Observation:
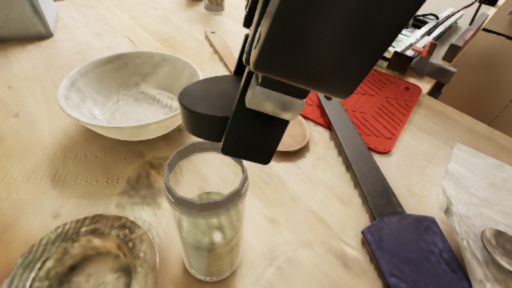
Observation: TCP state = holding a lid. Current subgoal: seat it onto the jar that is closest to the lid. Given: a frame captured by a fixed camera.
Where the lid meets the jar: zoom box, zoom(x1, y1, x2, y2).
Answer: zoom(130, 0, 390, 260)
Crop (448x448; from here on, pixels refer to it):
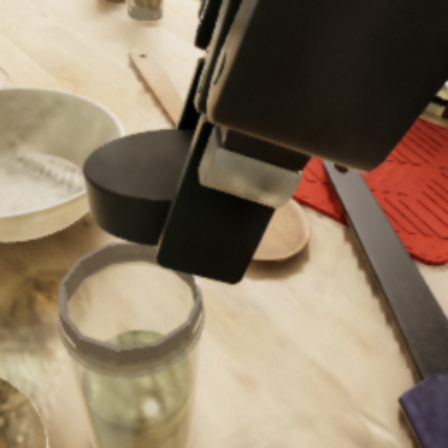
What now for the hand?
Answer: Tilt the lid's upper end 3.0 deg right and 12.6 deg toward the camera, pivoting on its lower end. Shift the lid 14.9 mm left and 9.6 mm toward the camera. Then slide it straight on.
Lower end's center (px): [179, 199]
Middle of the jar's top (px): [131, 289]
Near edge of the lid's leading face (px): [184, 247]
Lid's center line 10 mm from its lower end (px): [177, 167]
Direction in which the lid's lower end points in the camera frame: [0.00, 0.84, 0.55]
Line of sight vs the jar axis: 39.5 deg
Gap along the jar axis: 27.8 mm
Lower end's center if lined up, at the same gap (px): [125, 223]
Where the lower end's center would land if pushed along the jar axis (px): [177, 264]
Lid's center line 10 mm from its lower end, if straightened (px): [180, 171]
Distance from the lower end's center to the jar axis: 17.7 mm
